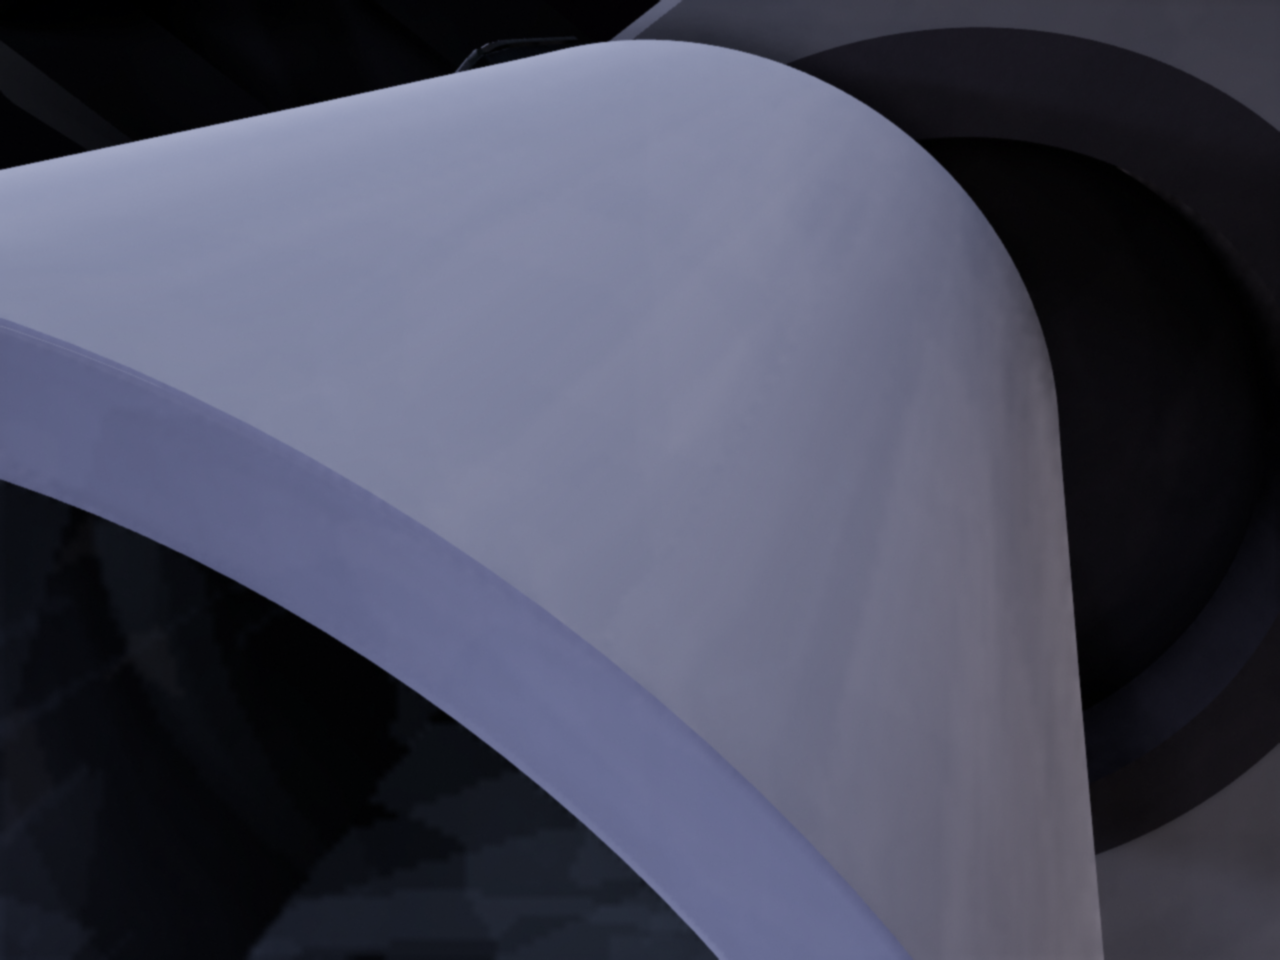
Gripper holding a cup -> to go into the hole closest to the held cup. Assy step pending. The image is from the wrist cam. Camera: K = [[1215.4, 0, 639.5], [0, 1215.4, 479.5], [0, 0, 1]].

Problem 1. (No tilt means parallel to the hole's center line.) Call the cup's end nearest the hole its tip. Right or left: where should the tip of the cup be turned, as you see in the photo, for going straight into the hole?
left
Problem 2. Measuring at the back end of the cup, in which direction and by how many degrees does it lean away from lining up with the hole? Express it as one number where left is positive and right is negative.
+13°
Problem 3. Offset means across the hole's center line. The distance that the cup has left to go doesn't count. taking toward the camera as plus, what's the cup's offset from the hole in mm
+18.0 mm
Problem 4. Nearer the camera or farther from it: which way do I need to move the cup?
Farther from it.
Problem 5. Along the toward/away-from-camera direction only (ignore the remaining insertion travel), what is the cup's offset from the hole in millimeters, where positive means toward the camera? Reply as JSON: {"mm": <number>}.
{"mm": 18.0}
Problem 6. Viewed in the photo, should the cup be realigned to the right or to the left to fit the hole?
Right
